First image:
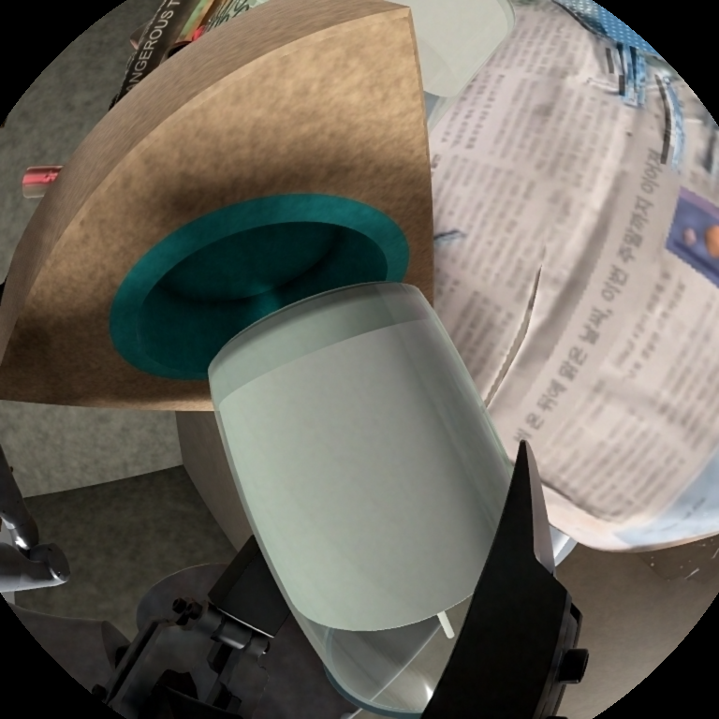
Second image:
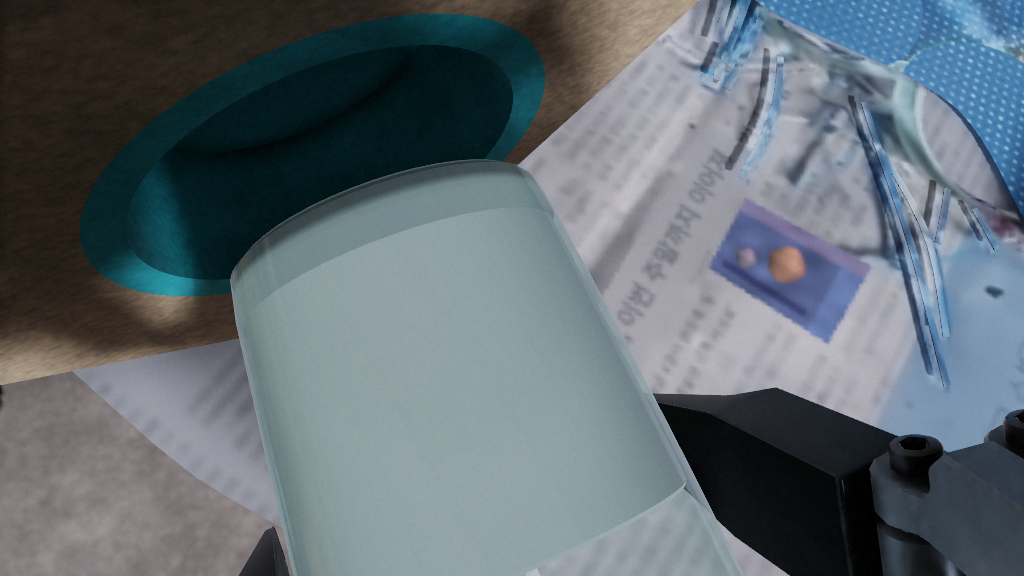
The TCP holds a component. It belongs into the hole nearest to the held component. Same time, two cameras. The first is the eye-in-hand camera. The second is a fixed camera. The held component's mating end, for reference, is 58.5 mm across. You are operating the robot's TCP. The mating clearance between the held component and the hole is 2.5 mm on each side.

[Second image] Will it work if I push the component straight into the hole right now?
Not yet. Tilt the component's tail end 5 deg to the right and 3 deg nearer to the camera, pivoting on its leading end. Shift the component 3.9 mm to the left and 8.8 mm nearer to the camera. Then guide it straight in.
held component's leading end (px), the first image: (315, 335)
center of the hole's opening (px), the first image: (267, 318)
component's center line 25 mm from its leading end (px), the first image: (355, 434)
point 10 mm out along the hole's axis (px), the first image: (279, 355)
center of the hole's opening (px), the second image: (335, 178)
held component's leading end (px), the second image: (387, 231)
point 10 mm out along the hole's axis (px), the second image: (360, 232)
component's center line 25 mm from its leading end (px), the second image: (438, 369)
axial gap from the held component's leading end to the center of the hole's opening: 8.4 mm
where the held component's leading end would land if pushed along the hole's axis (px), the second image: (366, 189)
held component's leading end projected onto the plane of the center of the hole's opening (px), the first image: (304, 306)
